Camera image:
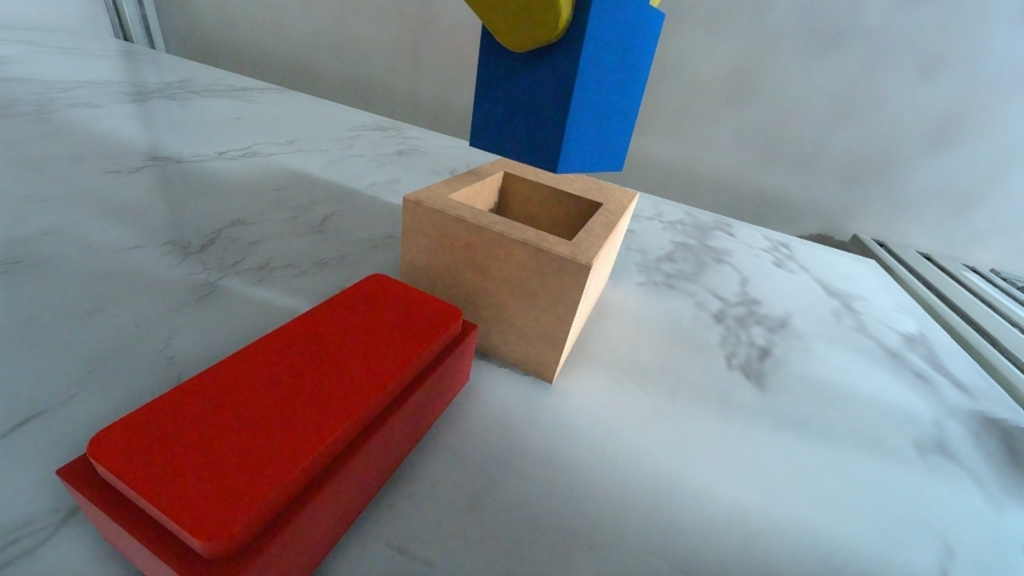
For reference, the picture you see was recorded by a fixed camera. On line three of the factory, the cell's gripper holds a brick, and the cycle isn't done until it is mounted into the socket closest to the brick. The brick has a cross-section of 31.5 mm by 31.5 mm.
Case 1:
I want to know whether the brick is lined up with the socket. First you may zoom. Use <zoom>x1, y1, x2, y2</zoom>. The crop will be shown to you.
<zoom>430, 0, 840, 410</zoom>
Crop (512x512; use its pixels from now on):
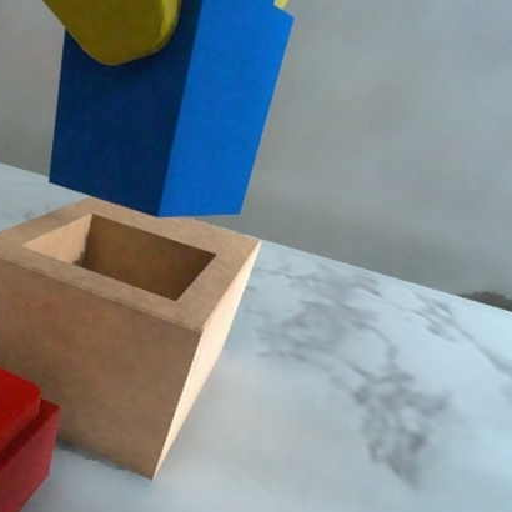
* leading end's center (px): [145, 198]
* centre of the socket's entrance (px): [127, 250]
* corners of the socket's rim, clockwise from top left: [20, 245], [91, 213], [217, 254], [175, 301]
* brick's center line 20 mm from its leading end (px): [164, 100]
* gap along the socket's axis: 13 mm
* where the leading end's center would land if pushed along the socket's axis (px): [133, 251]
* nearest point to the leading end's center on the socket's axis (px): [138, 197]
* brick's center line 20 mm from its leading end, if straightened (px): [168, 101]

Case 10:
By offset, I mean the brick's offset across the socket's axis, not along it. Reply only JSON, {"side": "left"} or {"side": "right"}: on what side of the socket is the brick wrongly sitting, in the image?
{"side": "right"}

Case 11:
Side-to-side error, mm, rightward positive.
2 mm

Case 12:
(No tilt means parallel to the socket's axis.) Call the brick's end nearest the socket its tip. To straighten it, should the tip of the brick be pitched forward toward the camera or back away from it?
The tip should be pitched back away from the camera.

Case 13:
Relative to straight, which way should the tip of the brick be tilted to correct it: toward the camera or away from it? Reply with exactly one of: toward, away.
away

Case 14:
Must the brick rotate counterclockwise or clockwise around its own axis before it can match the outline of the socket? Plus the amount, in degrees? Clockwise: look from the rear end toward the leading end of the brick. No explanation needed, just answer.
20° counterclockwise

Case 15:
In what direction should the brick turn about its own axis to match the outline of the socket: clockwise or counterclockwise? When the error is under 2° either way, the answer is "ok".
counterclockwise
